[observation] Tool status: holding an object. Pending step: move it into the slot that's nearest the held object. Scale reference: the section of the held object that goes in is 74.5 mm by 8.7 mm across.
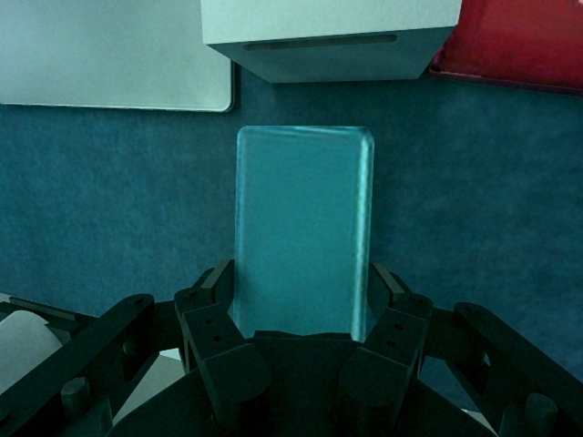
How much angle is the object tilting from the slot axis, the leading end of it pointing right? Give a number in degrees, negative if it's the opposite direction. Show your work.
Leading end at (304, 125)
50 mm back along its center line: (304, 219)
If it were straight, that would be at (300, 215)
The difference has a component of 4.0 px right
At about 1.76 px/mm, that's 4.0 / 1.76 = 2.3 mm
Its tail end leans asin(2.3 / 50) = 3° that way, so its leading end points left
Final answer: -3
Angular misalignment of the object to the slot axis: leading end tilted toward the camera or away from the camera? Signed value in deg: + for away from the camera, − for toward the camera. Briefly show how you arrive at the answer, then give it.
If it were straight, the object would be seen about 87° from end-on
It's seen about 75° from end-on
Its tail end leans 87 - 75 = 12° toward the camera, so its leading end points away from the camera
Final answer: +12
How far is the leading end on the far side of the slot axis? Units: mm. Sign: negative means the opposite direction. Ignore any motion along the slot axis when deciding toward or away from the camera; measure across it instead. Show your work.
Leading end at (304, 125), slot at (314, 43)
Gap along the axis ≈ 38.0 mm
Pushed straight in, it lands at (307, 44)
Its miss has a component of 1.6 px away from the camera
Scale that way ≈ 0.71 px/mm
Offset = 1.6 / 0.71 = 2.3 mm
Final answer: +2.3
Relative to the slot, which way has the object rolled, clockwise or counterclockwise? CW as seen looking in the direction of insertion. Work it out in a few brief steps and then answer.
Across its leading end, its midline runs from (241, 126) to (367, 125)
Matched to the slot, that would run from (246, 130) to (369, 120)
So it's rolled about 15° clockwise
Final answer: Clockwise
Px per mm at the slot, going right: 2.1
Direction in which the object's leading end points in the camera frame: [-0.01, -1.00, -0.07]
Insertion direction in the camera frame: [0.03, -0.96, -0.28]
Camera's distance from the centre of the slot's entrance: 15.5 cm
